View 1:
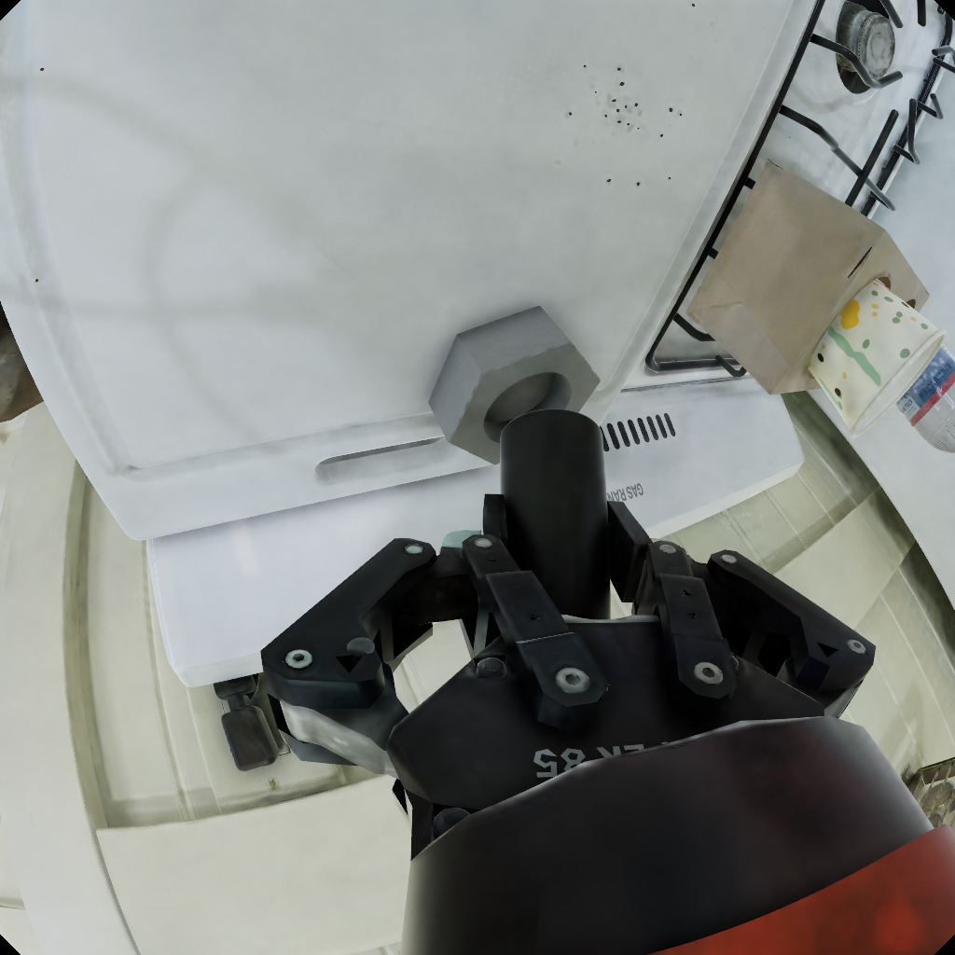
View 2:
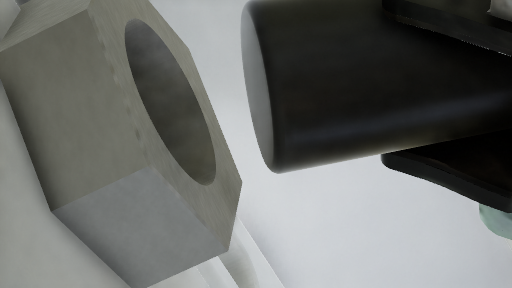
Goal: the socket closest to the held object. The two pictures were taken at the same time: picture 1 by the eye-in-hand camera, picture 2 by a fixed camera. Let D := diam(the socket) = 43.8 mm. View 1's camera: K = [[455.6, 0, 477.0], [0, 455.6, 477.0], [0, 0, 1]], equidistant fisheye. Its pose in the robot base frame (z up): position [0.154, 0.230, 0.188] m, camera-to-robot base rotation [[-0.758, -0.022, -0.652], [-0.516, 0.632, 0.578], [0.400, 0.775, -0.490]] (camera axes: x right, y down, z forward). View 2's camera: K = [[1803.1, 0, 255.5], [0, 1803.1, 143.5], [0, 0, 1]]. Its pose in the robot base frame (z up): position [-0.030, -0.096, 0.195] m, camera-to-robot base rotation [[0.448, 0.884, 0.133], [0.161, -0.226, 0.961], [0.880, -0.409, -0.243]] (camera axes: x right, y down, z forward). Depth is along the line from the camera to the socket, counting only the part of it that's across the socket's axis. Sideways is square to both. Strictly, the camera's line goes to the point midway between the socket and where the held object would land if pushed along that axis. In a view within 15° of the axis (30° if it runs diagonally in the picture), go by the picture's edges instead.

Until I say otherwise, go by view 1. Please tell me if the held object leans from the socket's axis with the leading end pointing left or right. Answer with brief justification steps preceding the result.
Leading end at (551, 436)
50 mm back along its center line: (554, 556)
If it were straight, that would be at (616, 539)
The difference has a component of 61.0 px left
At about 2.81 px/mm, that's 61.0 / 2.81 = 21.7 mm
Its rear end leans asin(21.7 / 50) = 26° that way, so its leading end points right
Answer: right
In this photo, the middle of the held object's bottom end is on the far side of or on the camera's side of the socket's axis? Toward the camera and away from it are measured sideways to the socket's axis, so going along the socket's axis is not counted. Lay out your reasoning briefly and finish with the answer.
View 1: leading end at (551, 436), socket at (528, 409)
View 2: leading end at (256, 87), socket at (171, 101)
Let g be the gap along the axis, d the offset away from view 1's camera, and s the offset to the right in view 1
s ≈ 1.7 mm
In view 1 it looks 13.8 mm out along the axis: 0.83 g + 0.55 d = 13.8
In view 2 it looks 5.6 mm across the axis (down is positive): -0.91 d - 0.41 s = 5.6
Solving: g = 21.2 mm, d = -6.9 mm
Answer: camera's side
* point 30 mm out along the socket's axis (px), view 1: (562, 461)
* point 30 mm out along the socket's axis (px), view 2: (283, 48)
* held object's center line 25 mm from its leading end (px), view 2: (360, 71)
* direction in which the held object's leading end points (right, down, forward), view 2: [-0.98, 0.16, -0.13]
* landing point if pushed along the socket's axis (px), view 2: (177, 125)
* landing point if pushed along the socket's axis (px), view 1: (527, 400)
